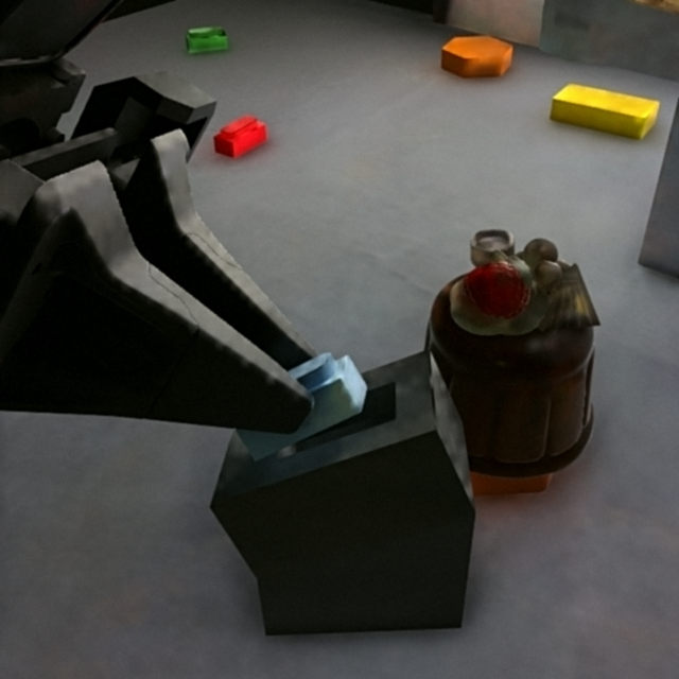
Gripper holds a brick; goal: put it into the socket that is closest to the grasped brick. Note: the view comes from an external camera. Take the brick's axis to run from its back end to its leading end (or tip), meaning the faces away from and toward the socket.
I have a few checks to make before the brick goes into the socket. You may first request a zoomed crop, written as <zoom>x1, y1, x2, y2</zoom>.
<zoom>160, 320, 410, 570</zoom>
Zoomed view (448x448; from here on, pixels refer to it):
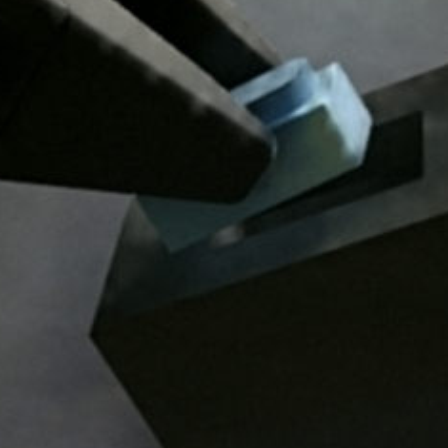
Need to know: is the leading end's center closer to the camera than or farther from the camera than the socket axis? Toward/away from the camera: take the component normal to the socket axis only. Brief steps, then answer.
Leading end at [272, 185], socket at [317, 178]
Gap along the axis ≈ 4.9 mm
Pushed straight in, it lands at [286, 210]
Its miss has a component of 13.5 px closer to the camera
Scale that way ≈ 3.4 px/mm
Offset = 13.5 / 3.4 = 4.0 mm
Final answer: closer
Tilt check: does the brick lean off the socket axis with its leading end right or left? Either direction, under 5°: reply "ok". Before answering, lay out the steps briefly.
Leading end at [272, 185]
10 mm back along its center line: [237, 128]
If it were straight, that would be at [242, 130]
The difference has a component of 3.8 px left
At about 7.07 px/mm, that's 3.8 / 7.07 = 0.5 mm
Its back end leans asin(0.5 / 10) = 3° that way, so its leading end points right
Final answer: ok
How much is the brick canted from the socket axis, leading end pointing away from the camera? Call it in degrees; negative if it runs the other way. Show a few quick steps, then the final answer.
Leading end at [272, 185]
10 mm back along its center line: [237, 128]
If it were straight, that would be at [242, 130]
The difference has a component of 5.8 px farther from the camera
At about 3.13 px/mm, that's 5.8 / 3.13 = 1.9 mm
Its back end leans asin(1.9 / 10) = 11° that way, so its leading end points closer to the camera
Final answer: -11
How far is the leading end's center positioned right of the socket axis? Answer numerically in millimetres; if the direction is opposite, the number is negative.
-6.2
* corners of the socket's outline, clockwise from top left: [222, 179], [422, 109], [424, 177], [208, 250]
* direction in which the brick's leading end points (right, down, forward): [0.50, 0.83, 0.24]
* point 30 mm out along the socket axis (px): [229, 13]
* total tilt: 11°
